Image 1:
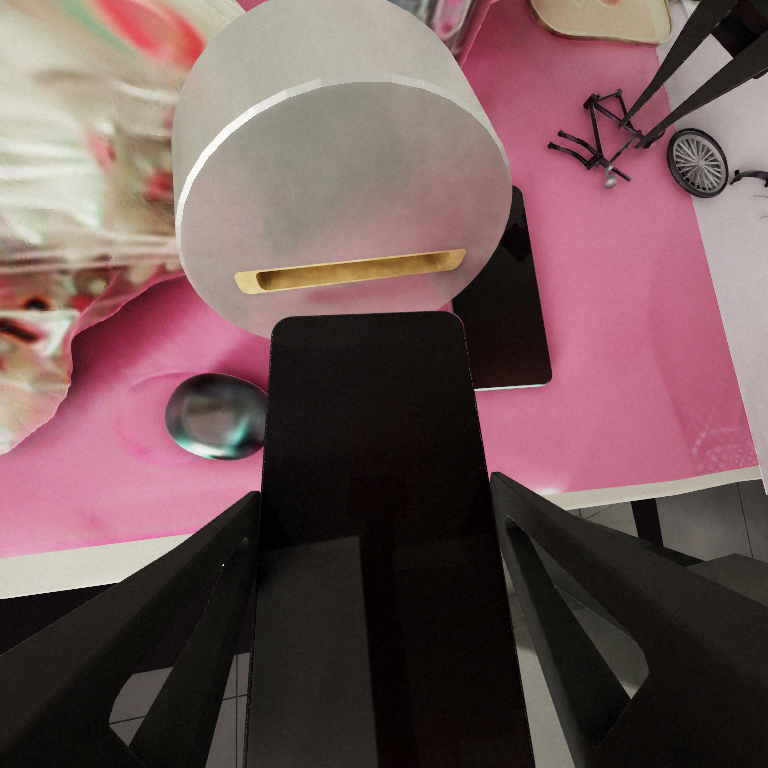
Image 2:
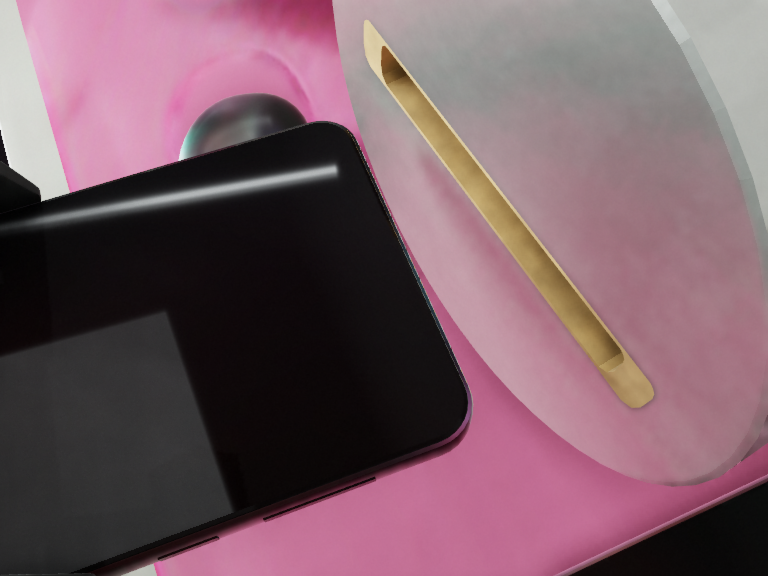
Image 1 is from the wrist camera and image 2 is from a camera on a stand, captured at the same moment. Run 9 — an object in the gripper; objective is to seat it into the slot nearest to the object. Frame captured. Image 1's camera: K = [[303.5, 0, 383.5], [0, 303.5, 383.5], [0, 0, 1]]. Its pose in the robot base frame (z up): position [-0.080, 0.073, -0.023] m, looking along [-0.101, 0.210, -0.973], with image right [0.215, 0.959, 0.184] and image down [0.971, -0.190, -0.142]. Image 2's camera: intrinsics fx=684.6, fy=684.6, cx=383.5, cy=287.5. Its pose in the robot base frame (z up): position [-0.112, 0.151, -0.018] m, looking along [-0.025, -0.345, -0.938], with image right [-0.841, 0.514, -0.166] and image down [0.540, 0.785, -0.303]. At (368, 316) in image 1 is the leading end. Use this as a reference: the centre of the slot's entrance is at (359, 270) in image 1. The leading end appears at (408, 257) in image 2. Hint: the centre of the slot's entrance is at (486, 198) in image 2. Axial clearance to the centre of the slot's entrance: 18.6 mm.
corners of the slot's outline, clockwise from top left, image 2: (381, 40), (627, 358), (607, 377), (380, 77)
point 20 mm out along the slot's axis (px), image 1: (369, 309)
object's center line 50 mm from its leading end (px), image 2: (169, 334)
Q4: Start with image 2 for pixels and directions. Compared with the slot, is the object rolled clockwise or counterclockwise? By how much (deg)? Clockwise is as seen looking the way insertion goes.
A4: counterclockwise, 7°
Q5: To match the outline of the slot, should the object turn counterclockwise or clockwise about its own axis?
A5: clockwise
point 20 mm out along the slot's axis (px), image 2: (403, 241)
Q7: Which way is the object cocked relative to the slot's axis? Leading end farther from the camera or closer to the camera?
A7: closer
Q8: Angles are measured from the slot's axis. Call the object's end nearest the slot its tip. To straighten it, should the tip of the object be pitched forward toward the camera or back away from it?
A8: The tip should be pitched back away from the camera.
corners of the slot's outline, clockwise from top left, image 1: (254, 272), (451, 251), (443, 269), (261, 291)
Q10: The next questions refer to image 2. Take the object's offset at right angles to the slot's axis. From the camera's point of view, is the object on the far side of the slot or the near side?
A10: The far side
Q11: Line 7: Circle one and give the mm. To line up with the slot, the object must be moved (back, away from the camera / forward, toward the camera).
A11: Forward, toward the camera, 6.3 mm
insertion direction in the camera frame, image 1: [-0.25, -0.92, 0.31]
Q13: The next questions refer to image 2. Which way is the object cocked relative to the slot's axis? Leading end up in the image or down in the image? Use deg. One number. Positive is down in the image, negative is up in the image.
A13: 10
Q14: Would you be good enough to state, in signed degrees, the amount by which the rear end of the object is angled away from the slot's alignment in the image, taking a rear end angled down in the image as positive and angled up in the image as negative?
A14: -10°
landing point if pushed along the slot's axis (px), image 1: (359, 281)
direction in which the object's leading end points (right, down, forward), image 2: [0.94, -0.31, 0.13]
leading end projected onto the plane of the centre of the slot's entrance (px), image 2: (482, 217)
